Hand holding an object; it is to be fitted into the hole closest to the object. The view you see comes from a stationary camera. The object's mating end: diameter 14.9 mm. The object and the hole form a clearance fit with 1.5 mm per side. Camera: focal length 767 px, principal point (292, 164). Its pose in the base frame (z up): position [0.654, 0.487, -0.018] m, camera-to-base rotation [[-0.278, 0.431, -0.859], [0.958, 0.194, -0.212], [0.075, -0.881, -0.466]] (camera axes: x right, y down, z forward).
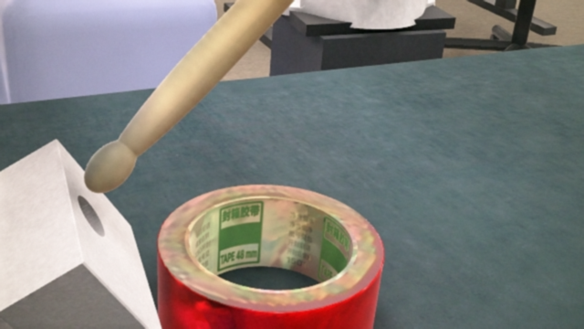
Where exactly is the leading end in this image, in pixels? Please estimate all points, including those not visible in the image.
(88, 189)

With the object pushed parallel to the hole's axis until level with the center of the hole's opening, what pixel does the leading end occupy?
(76, 197)

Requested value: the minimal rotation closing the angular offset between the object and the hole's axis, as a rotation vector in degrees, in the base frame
[-13, 2, -14]

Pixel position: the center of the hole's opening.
(91, 216)

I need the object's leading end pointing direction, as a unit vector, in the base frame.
[0.64, -0.45, -0.62]

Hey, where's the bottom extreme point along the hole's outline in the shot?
(104, 236)

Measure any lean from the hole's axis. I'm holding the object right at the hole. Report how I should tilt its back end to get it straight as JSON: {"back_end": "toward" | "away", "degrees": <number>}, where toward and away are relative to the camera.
{"back_end": "toward", "degrees": 10}

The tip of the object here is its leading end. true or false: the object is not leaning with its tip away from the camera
true

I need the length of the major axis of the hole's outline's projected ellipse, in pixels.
48 px

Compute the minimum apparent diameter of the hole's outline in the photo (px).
12 px

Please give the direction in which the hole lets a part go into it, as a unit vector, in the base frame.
[0.47, -0.72, -0.50]

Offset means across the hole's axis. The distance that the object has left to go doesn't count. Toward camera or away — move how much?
4 mm away from the camera.

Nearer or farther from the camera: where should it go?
farther

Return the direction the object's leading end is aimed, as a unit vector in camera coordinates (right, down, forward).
[-0.66, 0.74, -0.16]

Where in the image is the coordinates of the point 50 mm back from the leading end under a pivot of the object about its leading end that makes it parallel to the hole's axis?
(205, 121)

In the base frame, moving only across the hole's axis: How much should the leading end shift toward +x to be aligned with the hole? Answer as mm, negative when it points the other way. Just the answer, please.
-3

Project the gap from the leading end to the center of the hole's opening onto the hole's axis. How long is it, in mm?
5 mm

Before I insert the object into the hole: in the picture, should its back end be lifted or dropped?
Dropped
